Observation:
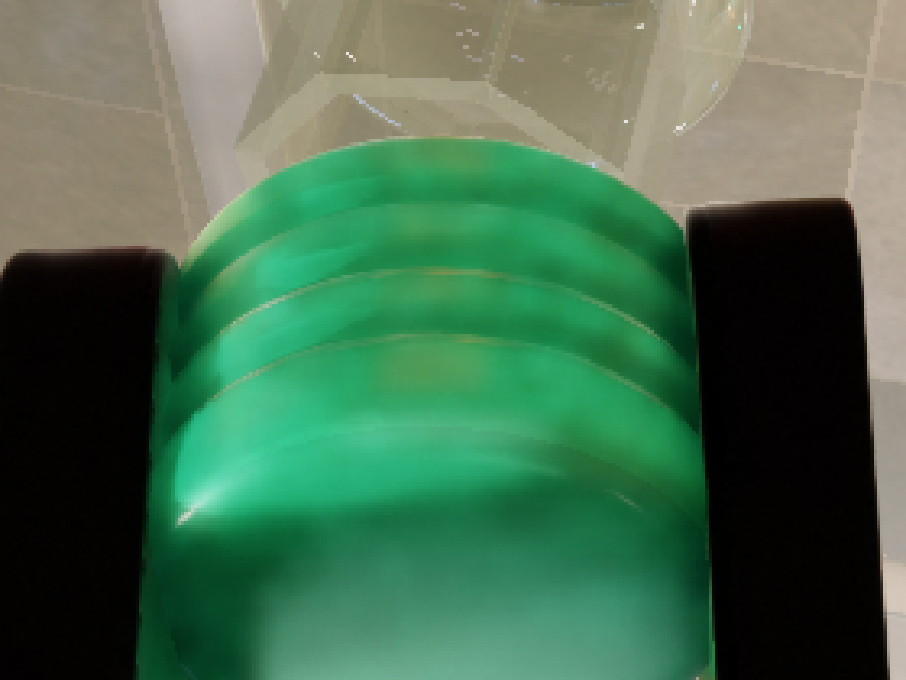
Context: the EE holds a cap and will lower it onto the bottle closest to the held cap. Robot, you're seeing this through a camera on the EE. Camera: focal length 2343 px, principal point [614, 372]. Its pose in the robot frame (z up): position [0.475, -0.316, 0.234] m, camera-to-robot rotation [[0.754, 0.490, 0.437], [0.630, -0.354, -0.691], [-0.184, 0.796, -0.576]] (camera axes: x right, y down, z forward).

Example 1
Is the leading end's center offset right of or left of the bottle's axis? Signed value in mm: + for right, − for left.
2.0
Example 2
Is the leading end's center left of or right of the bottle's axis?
Right
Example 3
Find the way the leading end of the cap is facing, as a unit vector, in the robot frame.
[-0.10, -0.19, -0.98]
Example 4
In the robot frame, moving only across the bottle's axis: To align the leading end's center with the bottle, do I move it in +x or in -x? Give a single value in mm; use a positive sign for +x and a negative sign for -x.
-1.6
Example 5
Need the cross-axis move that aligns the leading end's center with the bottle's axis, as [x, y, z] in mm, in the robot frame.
[-1.6, -1.2, 0.0]
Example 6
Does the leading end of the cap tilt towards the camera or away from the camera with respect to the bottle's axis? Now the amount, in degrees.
8 degrees away
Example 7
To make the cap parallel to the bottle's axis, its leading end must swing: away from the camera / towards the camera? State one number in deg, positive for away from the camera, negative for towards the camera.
-8
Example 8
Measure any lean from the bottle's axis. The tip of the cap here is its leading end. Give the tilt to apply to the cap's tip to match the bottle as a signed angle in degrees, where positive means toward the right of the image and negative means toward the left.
+10°
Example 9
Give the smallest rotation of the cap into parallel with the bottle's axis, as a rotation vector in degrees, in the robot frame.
[11, -6, 0]
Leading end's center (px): [450, 325]
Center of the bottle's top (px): [440, 215]
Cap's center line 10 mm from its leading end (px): [443, 494]
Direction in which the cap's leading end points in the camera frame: [-0.02, -0.76, 0.65]
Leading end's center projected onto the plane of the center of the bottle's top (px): [480, 222]
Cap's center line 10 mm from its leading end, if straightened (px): [400, 502]
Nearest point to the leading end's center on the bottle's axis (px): [409, 318]
